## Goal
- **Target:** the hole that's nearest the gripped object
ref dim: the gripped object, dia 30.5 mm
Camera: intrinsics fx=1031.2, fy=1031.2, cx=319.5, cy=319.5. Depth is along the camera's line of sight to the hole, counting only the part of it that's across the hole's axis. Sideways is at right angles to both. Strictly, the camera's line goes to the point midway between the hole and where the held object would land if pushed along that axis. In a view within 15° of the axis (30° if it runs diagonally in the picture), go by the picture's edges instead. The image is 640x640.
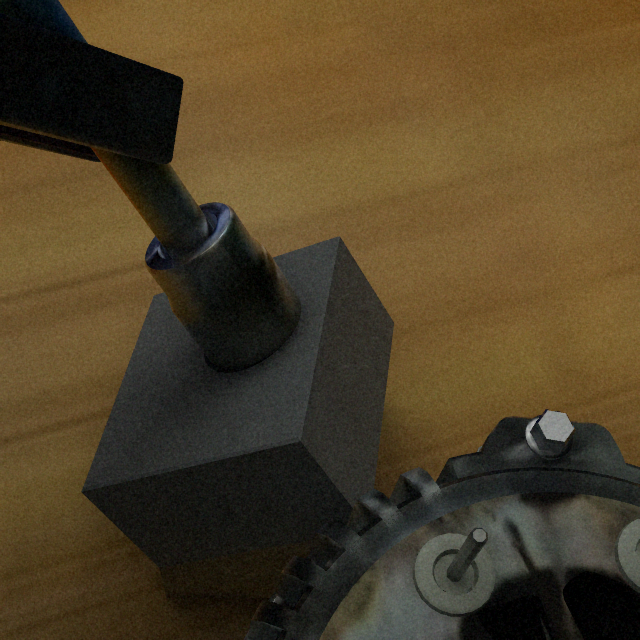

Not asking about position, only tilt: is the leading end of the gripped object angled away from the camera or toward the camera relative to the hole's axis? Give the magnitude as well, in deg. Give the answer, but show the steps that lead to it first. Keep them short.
If it were straight, the gripped object would be seen about 57° from end-on
It's seen about 57° from end-on
Its rear end leans 57 - 57 = 0°
=> 0 deg

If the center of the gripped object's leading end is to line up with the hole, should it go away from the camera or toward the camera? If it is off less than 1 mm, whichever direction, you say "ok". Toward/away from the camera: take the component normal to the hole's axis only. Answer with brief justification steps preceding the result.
Leading end at (254, 329), hole at (251, 330)
Gap along the axis ≈ 0.6 mm
Pushed straight in, it lands at (255, 330)
Its miss has a component of 3.1 px toward the camera
Scale that way ≈ 1.95 px/mm
Offset = 3.1 / 1.95 = 1.6 mm
=> Away

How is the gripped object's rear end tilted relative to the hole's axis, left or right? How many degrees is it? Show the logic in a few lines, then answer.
Leading end at (254, 329)
50 mm back along its center line: (158, 194)
If it were straight, that would be at (156, 197)
The difference has a component of 3.0 px right
At about 3.94 px/mm, that's 3.0 / 3.94 = 0.8 mm
Its rear end leans asin(0.8 / 50) = 1° that way, so its leading end points left
=> 1 deg right
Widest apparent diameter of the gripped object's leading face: 108 px
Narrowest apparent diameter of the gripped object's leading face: 59 px
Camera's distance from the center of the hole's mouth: 29.3 cm
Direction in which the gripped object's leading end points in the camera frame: [0.46, 0.69, 0.56]
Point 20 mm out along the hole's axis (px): (214, 280)
